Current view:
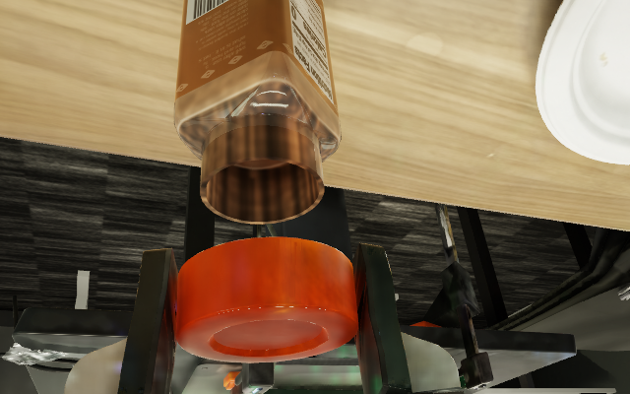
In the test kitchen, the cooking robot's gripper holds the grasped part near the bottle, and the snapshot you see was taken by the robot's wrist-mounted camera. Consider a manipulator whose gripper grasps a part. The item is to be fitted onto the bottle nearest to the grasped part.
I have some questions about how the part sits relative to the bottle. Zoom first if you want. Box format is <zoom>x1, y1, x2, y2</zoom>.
<zoom>10, 10, 390, 390</zoom>
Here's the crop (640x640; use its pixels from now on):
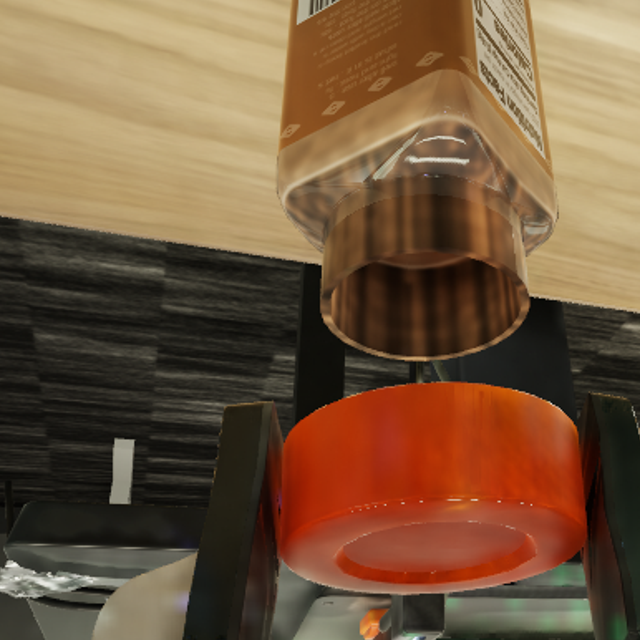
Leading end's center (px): (433, 450)
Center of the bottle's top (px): (426, 309)
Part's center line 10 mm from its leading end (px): (435, 513)
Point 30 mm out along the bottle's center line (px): (431, 467)
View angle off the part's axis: 66 degrees
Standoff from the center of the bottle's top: 30.4 mm
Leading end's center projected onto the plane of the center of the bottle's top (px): (427, 285)
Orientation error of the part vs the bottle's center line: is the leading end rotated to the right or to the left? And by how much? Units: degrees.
0 degrees
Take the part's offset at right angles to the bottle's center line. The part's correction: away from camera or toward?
Away from the camera.
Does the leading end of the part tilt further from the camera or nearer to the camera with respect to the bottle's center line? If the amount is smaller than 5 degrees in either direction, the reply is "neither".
neither
